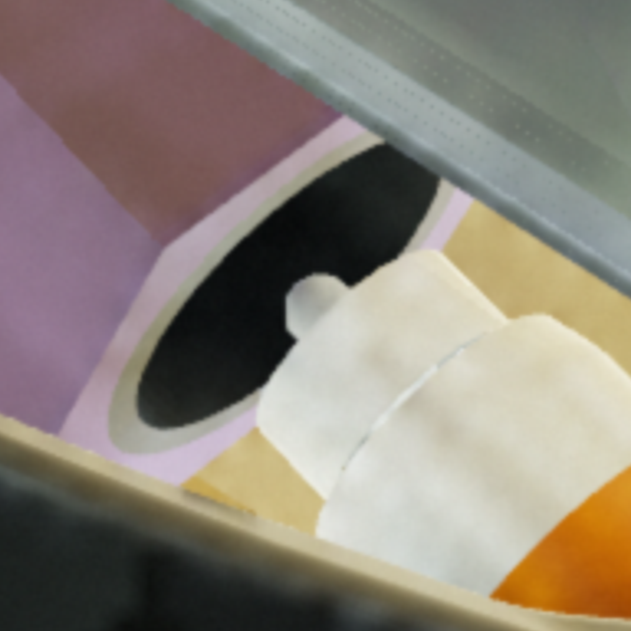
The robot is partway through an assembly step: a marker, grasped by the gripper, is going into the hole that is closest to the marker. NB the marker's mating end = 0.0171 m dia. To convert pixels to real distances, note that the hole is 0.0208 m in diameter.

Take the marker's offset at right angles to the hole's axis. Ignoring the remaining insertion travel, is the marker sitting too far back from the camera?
No.
